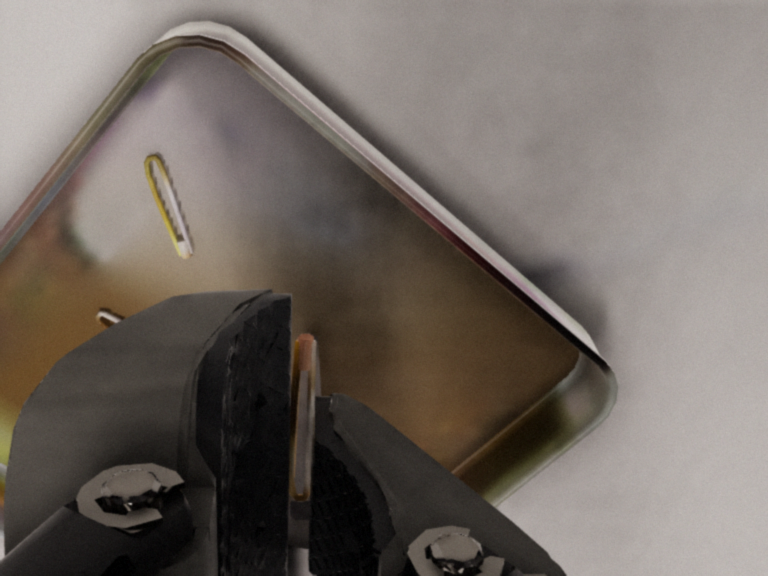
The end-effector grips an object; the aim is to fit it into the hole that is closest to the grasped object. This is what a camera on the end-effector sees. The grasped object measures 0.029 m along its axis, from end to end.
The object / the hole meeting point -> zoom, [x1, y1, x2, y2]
[150, 300, 410, 560]
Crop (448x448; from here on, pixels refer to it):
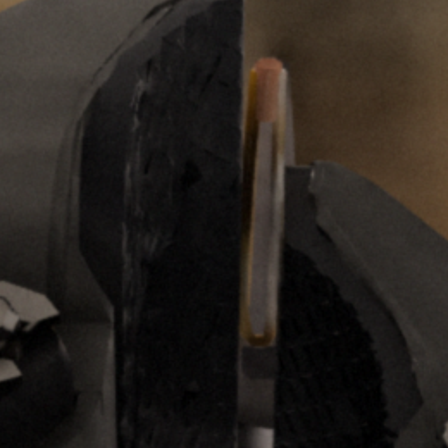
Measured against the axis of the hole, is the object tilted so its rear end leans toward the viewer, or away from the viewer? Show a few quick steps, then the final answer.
If it were straight, the object would be seen about 46° from end-on
It's seen about 54° from end-on
Its rear end leans 54 - 46 = 8° away from the viewer, so its leading end points toward the viewer
So: Away
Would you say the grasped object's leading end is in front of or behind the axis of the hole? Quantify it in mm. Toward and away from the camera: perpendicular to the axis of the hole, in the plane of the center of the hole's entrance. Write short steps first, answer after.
Leading end at (257, 346), hole at (276, 362)
Gap along the axis ≈ 0.2 mm
Pushed straight in, it lands at (257, 348)
Its miss has a component of 13.6 px away from the viewer
Scale that way ≈ 7.92 px/mm
Offset = 13.6 / 7.92 = 1.7 mm
So: Behind, 1.7 mm
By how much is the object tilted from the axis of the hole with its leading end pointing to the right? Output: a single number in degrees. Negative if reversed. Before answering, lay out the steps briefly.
Leading end at (257, 346)
20 mm back along its center line: (265, 155)
If it were straight, that would be at (267, 173)
The difference has a component of 2.7 px to the left
At about 11.67 px/mm, that's 2.7 / 11.67 = 0.2 mm
Its rear end leans asin(0.2 / 20) = 1° that way, so its leading end points to the right
So: 1
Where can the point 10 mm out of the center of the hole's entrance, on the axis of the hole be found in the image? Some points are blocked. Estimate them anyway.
(282, 279)
